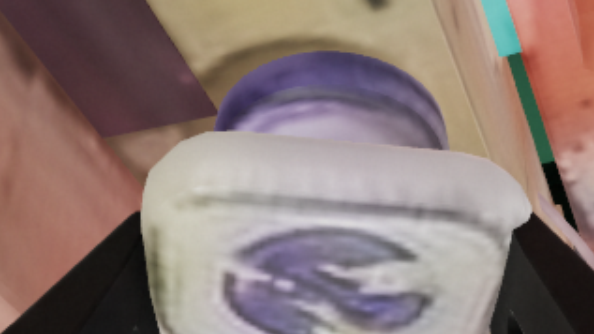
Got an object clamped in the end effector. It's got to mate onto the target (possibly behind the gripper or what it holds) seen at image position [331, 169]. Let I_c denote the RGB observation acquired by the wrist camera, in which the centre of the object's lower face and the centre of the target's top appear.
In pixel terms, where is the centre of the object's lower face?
(330, 227)

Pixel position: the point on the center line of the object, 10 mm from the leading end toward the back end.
(329, 292)

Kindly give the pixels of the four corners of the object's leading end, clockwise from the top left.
(162, 114), (530, 150), (461, 315), (164, 292)

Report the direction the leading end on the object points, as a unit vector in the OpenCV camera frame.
[0.01, -0.67, 0.74]

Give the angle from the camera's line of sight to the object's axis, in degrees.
53°

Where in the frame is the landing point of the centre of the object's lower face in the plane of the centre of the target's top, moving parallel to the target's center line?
(331, 153)

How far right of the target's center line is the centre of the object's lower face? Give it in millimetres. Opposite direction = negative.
0

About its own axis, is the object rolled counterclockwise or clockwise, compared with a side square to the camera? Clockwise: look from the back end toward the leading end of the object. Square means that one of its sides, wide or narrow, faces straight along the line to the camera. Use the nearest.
clockwise

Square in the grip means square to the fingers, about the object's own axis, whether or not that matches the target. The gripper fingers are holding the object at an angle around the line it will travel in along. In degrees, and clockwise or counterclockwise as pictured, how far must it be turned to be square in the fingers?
7 degrees, counterclockwise

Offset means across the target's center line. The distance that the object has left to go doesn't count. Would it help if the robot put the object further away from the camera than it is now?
Yes

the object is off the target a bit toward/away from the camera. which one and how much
toward, 4 mm
